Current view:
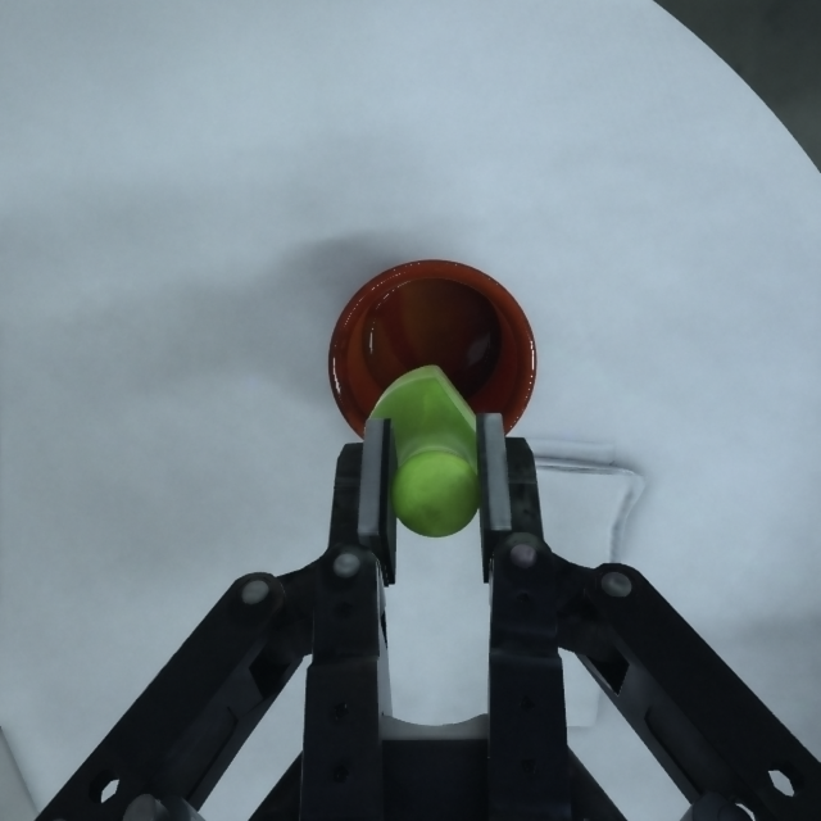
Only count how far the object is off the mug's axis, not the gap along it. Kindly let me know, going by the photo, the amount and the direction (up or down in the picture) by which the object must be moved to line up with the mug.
Up, 12.4 mm
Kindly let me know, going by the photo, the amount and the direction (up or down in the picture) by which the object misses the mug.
Down, 12.4 mm
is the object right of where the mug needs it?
yes
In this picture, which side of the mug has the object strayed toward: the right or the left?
It has strayed toward the right.
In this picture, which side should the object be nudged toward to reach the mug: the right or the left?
It should be nudged toward the left.
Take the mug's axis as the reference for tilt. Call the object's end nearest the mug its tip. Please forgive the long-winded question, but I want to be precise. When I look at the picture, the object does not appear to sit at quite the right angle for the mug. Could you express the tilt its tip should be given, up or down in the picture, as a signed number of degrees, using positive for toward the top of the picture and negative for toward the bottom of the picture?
+4°
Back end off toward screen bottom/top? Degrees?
Toward screen top, 4°
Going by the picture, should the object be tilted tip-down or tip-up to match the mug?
tip-up
